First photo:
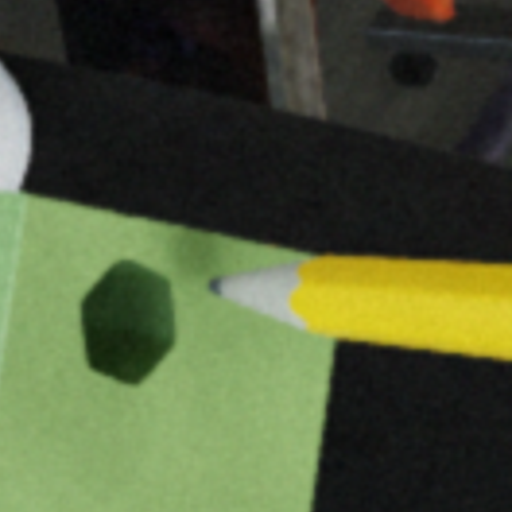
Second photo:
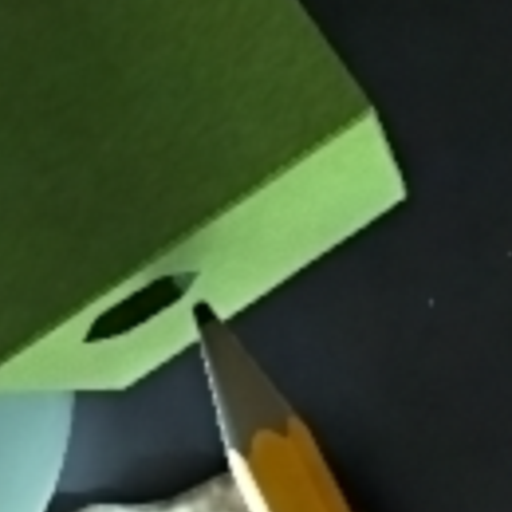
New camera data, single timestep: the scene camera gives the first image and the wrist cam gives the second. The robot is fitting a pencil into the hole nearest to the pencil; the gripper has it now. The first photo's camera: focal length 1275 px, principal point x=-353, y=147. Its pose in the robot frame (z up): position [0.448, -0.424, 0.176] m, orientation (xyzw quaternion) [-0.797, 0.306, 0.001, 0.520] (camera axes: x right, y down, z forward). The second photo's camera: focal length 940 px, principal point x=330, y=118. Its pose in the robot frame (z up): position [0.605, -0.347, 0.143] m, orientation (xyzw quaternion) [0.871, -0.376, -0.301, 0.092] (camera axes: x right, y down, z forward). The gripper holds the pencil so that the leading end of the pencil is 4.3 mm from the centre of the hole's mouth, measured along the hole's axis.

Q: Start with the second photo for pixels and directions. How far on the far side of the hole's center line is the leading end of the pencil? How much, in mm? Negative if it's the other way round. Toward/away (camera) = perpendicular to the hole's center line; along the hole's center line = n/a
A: -7
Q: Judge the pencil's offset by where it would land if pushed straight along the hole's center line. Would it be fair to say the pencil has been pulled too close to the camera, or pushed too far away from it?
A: pulled
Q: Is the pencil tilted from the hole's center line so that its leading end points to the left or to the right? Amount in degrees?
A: 4° right
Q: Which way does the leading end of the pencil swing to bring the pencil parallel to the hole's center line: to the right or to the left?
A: Left
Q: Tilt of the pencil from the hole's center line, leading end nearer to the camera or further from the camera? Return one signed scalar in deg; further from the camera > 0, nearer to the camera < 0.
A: 1
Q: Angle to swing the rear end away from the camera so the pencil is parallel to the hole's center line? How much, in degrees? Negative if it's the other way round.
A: 1
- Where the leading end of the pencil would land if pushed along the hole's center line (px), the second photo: x=176, y=266
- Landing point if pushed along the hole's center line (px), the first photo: x=181, y=281
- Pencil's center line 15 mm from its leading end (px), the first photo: x=327, y=296
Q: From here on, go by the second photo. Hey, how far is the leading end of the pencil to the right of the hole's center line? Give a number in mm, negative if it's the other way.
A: 5
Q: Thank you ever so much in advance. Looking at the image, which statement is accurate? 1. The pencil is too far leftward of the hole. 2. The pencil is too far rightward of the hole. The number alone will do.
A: 2
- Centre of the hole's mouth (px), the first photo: x=129, y=322
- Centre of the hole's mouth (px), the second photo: x=142, y=306
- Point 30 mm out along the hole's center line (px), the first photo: x=381, y=369
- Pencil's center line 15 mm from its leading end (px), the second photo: x=268, y=445
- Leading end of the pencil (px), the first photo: x=212, y=285
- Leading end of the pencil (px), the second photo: x=197, y=303
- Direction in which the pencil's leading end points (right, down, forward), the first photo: [-0.31, 0.04, 0.95]
